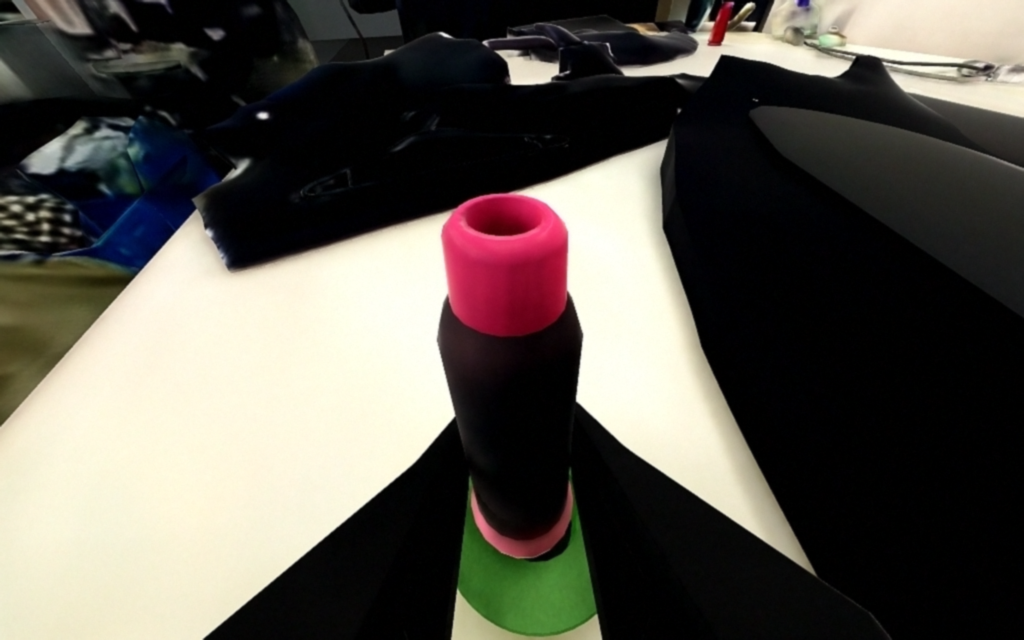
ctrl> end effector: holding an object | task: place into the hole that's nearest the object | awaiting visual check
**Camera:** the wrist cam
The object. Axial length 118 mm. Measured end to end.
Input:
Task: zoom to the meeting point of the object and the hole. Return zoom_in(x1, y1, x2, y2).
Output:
zoom_in(290, 140, 790, 640)
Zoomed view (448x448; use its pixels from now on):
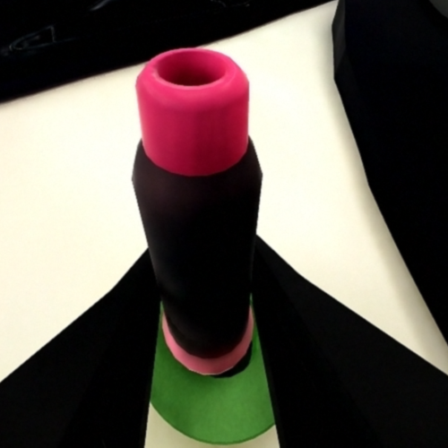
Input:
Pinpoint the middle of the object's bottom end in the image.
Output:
(207, 319)
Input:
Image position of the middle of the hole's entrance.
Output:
(217, 324)
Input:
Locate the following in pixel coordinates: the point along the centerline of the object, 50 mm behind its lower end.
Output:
(206, 269)
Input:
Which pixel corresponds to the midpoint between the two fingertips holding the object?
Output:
(204, 250)
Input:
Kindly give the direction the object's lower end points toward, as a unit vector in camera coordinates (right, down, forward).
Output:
[0.03, 0.72, 0.70]
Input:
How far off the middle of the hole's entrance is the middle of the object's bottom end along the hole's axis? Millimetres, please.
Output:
Unclear when looking along the axis: roughly 10 to 27 mm. A side view would help.
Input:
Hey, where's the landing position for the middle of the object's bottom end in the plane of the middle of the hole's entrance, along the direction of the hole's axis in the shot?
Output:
(207, 328)
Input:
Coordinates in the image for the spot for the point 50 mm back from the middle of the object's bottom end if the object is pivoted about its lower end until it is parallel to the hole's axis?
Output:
(207, 278)
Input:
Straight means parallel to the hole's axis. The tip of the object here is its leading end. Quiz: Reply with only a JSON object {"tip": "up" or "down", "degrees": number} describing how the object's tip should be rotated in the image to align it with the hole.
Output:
{"tip": "up", "degrees": 3}
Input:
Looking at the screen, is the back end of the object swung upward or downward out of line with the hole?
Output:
upward
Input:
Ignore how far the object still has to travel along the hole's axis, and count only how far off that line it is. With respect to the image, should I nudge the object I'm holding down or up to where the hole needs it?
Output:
up
